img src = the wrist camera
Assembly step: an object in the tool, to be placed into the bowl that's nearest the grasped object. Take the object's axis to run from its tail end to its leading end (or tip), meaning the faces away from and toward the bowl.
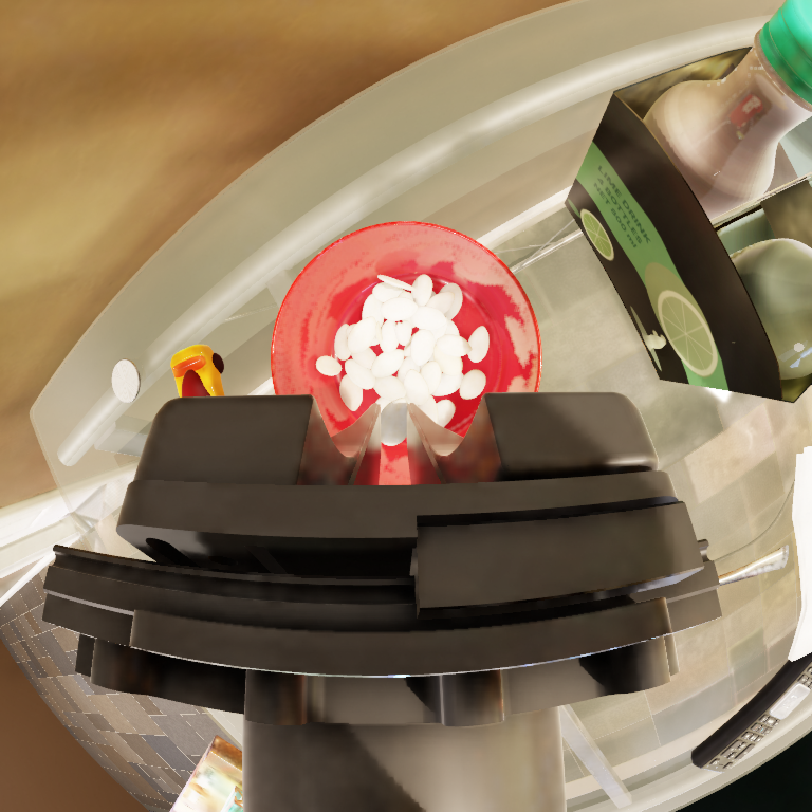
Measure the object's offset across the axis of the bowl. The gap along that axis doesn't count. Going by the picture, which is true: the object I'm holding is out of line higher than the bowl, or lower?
lower
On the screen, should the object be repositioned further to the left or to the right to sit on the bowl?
It should be repositioned further to the left.
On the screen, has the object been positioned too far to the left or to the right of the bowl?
It has been positioned too far to the right.
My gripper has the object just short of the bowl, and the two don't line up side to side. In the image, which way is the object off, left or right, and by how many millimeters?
Right, 1.5 mm
